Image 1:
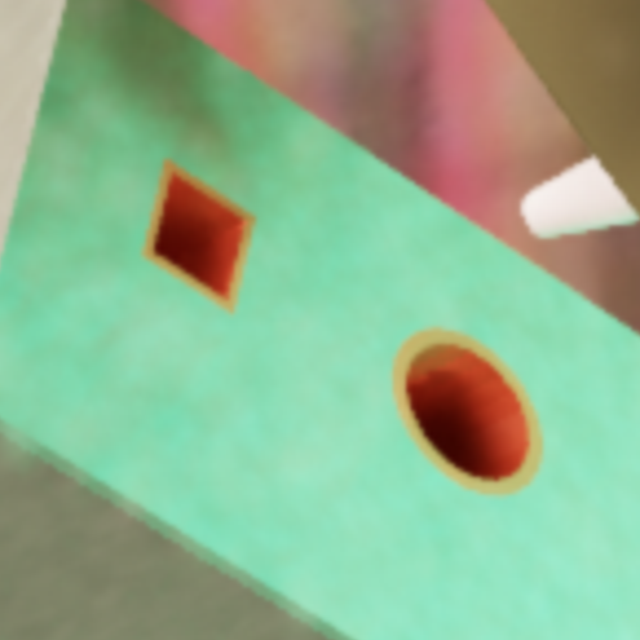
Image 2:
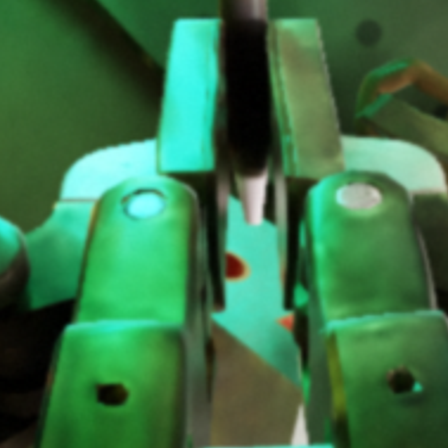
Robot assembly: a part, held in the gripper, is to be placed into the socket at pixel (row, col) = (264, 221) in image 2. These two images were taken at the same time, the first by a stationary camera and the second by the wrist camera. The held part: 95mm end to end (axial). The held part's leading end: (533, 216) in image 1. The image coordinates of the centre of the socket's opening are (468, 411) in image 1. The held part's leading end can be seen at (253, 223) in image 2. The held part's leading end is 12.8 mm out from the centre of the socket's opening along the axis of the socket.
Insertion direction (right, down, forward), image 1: [-0.73, 0.36, 0.59]
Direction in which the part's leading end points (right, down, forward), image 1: [-0.86, 0.31, 0.41]
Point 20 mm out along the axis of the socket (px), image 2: (239, 156)
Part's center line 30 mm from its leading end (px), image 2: (243, 31)
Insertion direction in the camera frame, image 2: [-0.14, 0.86, 0.49]
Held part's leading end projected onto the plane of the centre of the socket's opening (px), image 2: (240, 292)
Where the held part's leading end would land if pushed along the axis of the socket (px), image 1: (370, 299)
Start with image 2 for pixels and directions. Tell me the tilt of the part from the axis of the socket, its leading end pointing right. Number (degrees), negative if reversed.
12
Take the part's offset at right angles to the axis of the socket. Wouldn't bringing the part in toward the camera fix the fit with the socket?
No
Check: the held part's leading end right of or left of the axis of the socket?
Right
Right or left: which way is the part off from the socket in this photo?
It's off to the right.
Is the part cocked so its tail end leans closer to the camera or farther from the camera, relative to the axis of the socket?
Farther
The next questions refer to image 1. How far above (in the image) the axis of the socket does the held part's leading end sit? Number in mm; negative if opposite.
8
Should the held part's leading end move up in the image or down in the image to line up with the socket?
Down
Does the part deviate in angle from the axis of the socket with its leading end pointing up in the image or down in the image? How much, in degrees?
Up, 6°
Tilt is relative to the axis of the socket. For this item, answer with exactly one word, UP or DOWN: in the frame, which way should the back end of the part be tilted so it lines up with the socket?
UP
